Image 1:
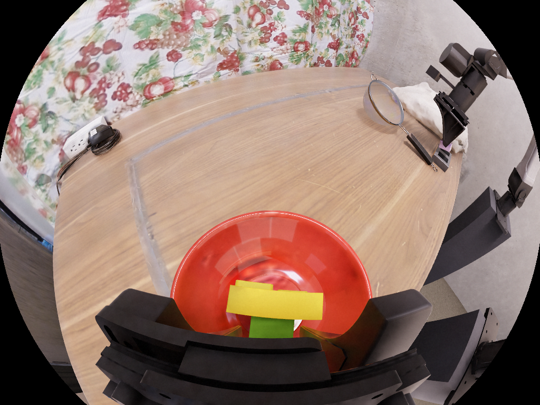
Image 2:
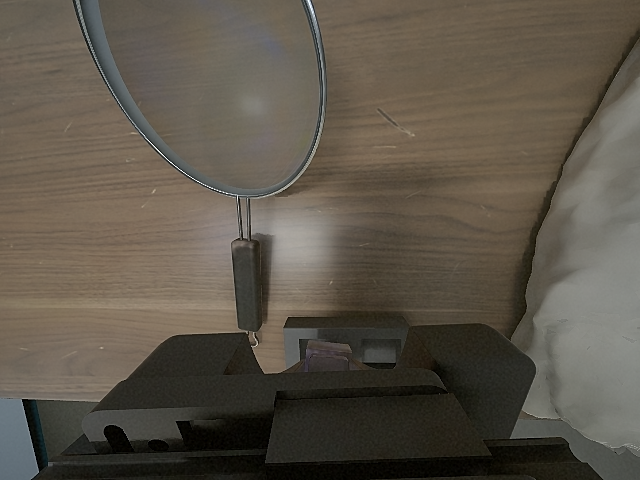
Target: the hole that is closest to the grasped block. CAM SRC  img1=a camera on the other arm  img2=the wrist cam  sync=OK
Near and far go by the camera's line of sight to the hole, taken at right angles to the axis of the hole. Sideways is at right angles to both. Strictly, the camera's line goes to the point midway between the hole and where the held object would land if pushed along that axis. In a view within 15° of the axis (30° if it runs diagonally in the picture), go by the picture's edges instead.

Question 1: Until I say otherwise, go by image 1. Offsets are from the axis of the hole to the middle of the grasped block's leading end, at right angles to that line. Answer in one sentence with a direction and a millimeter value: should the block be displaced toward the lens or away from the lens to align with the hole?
It should be displaced 7.2 mm toward the lens.
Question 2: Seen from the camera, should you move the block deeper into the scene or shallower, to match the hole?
Shallower
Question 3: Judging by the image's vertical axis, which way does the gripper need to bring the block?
Down
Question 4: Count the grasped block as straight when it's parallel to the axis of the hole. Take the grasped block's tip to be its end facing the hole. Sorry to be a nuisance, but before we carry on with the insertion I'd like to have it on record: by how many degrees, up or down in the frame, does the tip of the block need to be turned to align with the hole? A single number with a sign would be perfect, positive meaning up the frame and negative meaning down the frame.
+20°
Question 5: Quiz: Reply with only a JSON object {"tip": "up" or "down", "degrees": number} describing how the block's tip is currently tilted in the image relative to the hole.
{"tip": "down", "degrees": 20}
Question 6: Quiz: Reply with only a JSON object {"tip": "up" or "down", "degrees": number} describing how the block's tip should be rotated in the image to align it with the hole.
{"tip": "up", "degrees": 20}
